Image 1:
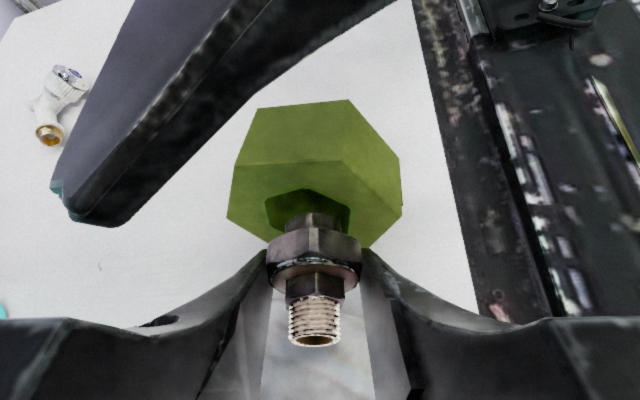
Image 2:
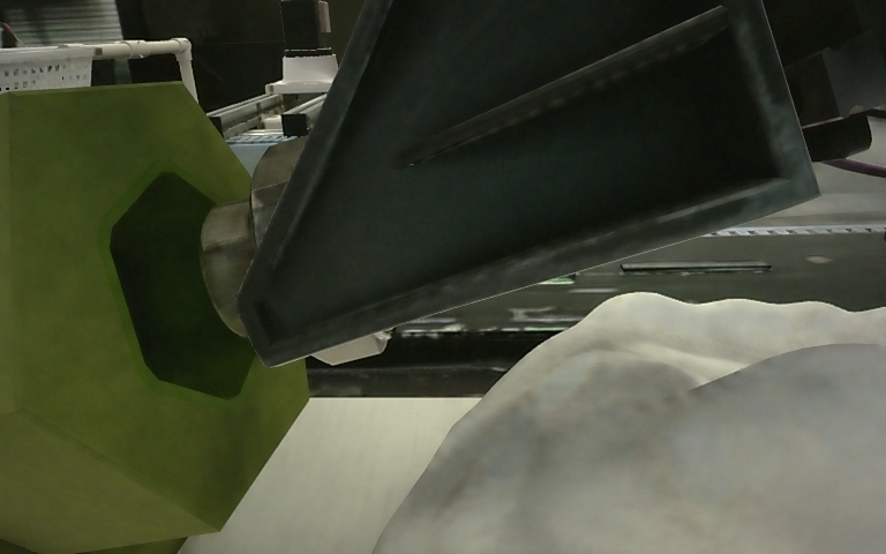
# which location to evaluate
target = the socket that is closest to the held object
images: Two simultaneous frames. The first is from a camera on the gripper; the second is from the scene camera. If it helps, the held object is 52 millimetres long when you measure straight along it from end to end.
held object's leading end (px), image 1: (314, 226)
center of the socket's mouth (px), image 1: (307, 218)
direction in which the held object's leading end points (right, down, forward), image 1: [-0.01, -0.79, 0.62]
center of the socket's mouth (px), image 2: (201, 286)
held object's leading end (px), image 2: (232, 275)
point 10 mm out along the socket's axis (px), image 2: (246, 274)
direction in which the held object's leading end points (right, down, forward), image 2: [-0.96, 0.25, 0.10]
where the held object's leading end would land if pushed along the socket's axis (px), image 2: (212, 281)
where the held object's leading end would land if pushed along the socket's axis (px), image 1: (315, 218)

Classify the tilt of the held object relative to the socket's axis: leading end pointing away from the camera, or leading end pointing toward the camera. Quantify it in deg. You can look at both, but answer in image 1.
1° away

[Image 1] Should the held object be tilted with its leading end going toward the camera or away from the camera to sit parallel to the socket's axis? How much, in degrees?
1° toward

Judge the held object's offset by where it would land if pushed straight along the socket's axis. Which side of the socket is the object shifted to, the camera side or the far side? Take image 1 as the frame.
The camera side, 0.9 mm.

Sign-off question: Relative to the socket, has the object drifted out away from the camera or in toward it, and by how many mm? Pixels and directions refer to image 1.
In toward the camera, 0.9 mm

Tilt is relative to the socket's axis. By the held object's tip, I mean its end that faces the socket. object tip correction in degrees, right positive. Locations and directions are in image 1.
8

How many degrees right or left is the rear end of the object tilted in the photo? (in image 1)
8° right.

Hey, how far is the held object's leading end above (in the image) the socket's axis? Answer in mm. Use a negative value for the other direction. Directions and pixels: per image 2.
0.5
